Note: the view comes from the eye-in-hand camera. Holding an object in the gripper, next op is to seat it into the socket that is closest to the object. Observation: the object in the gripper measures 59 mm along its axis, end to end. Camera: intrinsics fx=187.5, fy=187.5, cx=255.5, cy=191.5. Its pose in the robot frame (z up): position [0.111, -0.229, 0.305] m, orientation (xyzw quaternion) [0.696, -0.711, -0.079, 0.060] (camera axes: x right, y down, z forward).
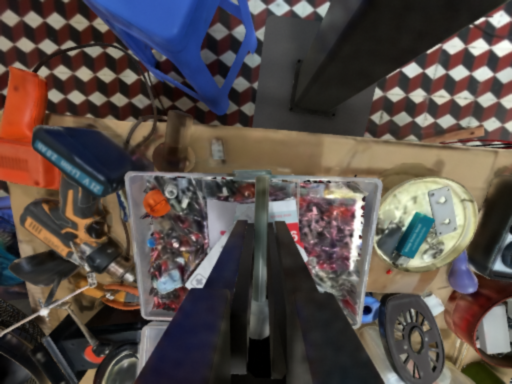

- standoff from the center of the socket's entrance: 5.6 mm
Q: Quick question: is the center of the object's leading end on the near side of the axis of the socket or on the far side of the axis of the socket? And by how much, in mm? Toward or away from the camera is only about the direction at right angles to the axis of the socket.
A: far side, 4.4 mm
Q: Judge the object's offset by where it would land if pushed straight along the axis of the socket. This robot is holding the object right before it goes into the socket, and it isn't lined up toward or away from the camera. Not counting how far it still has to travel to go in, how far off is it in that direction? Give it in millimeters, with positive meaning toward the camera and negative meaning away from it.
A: -4.4 mm
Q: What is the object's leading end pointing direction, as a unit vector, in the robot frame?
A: [-0.99, 0.07, 0.14]
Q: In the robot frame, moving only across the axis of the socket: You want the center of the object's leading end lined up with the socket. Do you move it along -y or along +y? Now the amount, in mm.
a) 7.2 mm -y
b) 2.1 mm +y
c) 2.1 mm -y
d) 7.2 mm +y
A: c
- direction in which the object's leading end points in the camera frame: [-0.05, 1.00, 0.05]
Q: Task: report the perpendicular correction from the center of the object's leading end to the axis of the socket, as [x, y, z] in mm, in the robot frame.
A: [-0.1, -2.1, 4.6]
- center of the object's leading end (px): [256, 331]
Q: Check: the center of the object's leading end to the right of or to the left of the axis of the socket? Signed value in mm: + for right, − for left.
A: -2.4
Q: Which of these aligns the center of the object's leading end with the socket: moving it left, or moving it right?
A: right
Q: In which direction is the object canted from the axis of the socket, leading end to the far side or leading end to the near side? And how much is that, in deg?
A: near side, 8.2 degrees
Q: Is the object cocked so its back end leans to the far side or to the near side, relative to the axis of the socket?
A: far side
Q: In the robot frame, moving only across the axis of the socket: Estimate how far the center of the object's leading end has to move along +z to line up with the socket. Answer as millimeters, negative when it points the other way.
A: 4.6
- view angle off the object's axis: 50.3 degrees
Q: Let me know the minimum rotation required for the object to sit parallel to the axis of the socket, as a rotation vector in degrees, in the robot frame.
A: [-1, -8, 0]
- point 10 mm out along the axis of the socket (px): [263, 333]
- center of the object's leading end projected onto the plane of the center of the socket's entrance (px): [256, 343]
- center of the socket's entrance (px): [261, 356]
